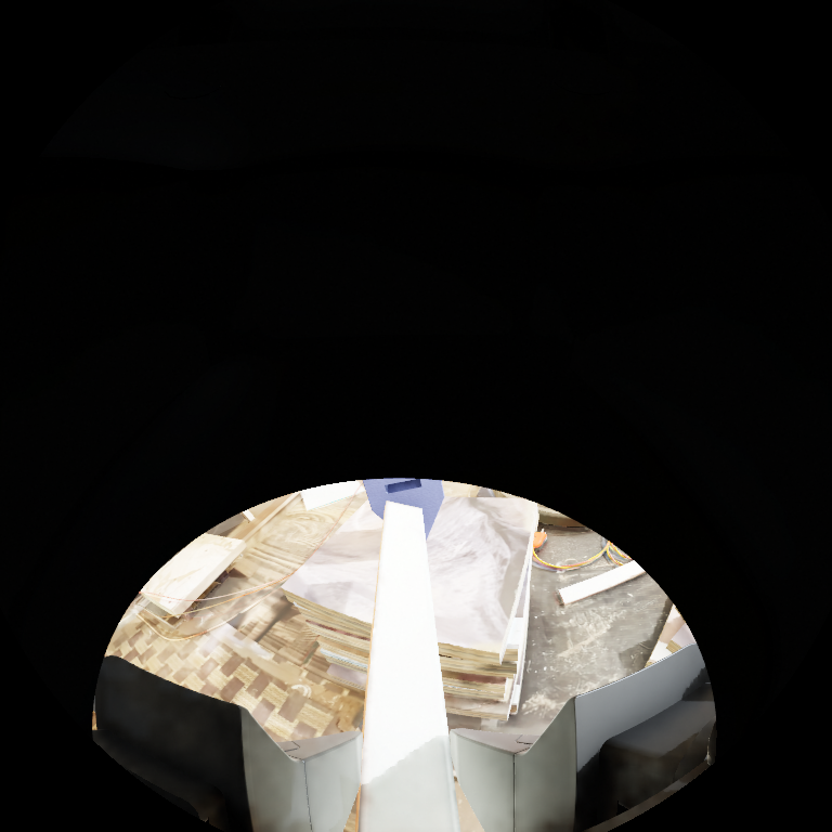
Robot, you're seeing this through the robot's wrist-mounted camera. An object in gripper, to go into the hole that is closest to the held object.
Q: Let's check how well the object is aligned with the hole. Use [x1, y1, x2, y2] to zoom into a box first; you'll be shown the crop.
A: [330, 460, 510, 640]
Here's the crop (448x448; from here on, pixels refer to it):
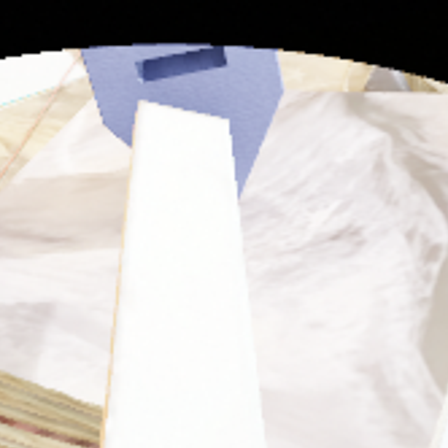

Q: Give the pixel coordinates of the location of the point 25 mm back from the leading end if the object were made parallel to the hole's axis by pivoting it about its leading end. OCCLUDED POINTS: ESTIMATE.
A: (182, 166)

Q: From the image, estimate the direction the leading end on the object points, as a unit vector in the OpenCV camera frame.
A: [-0.04, -0.20, 0.98]

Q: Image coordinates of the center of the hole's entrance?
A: (181, 64)

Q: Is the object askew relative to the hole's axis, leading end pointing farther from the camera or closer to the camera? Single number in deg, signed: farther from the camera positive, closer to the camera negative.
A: 4

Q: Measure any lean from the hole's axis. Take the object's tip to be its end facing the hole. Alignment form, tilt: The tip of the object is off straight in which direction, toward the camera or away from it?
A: The tip is off straight by 4° away from the camera.

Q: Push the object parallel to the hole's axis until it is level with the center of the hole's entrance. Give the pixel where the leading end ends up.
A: (181, 74)

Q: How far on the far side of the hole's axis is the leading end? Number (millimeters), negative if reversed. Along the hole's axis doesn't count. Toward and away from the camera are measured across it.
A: 4.1

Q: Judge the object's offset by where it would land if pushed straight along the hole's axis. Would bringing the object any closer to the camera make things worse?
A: No

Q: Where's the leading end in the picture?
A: (181, 118)

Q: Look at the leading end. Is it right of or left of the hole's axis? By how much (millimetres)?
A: 0.0 mm

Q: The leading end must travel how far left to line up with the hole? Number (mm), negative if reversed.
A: 0.0

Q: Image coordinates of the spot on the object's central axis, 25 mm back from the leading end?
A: (181, 160)

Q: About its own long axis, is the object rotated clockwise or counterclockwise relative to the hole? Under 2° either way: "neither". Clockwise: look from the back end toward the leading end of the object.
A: Clockwise

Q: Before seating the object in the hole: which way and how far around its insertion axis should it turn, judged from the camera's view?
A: counterclockwise 27°
